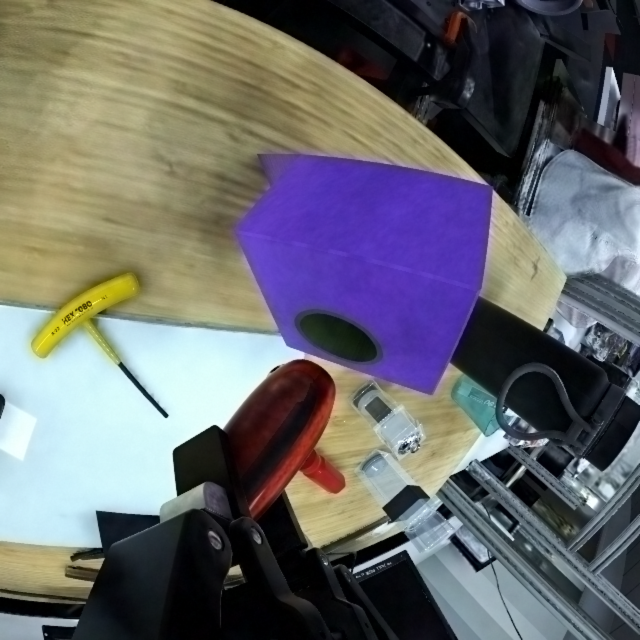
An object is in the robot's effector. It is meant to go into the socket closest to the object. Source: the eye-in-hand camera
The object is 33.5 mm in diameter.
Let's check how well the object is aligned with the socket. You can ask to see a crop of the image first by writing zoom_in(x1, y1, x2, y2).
zoom_in(160, 280, 440, 560)
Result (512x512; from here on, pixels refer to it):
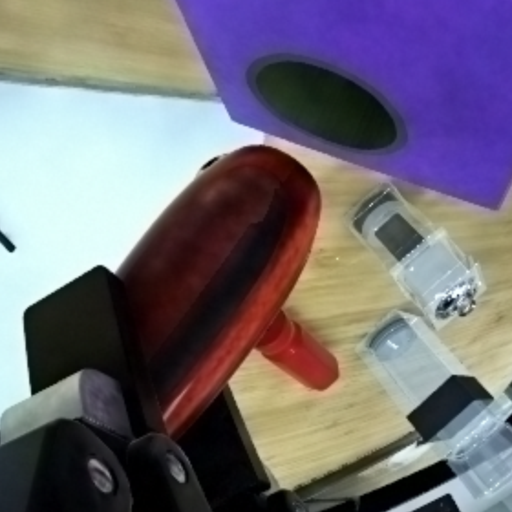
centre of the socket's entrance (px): [325, 108]
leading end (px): [288, 165]
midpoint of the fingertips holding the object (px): [129, 335]
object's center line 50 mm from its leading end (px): [160, 341]
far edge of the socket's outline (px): [312, 134]
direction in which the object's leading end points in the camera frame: [0.53, -0.67, 0.52]

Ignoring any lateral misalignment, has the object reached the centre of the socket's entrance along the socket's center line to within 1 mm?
no
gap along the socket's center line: 14.5 mm
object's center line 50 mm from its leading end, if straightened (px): [191, 359]
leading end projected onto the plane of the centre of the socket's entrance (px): [313, 114]

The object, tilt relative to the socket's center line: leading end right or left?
right

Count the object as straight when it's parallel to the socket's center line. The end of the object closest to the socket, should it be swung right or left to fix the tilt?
It should be swung left.

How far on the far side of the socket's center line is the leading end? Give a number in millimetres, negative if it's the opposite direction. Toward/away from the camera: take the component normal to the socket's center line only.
6.2

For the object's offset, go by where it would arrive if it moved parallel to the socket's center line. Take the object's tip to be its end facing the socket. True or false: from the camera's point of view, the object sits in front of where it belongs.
False

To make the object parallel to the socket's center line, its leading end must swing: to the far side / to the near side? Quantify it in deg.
near side, 5.7°

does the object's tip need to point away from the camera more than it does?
no
